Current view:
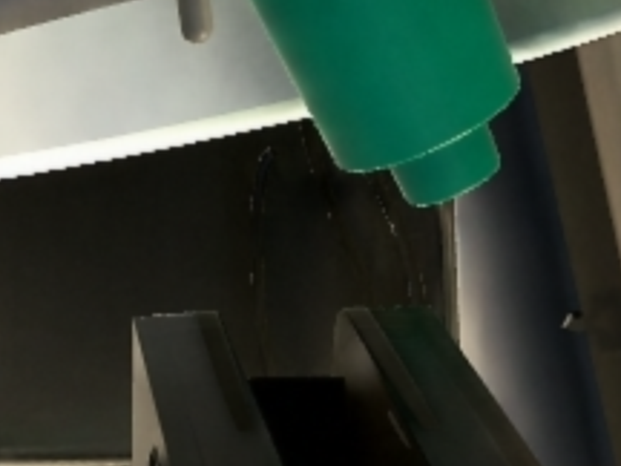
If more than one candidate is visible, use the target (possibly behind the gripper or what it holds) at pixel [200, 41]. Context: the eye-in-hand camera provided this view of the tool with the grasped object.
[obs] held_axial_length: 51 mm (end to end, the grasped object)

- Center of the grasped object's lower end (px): [275, 378]
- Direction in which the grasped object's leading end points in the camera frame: [-0.04, -1.00, -0.05]
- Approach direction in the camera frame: [-0.21, -0.98, -0.02]
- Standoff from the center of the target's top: 27.3 mm
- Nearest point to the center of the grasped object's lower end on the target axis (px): [272, 379]
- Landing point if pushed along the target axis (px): [204, 45]
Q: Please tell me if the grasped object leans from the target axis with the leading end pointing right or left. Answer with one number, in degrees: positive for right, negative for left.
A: 10
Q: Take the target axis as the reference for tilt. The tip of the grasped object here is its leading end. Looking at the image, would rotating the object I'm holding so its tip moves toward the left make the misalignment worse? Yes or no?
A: No
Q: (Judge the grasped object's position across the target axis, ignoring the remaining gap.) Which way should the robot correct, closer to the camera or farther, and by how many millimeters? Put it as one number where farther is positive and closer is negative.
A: -2.6 mm
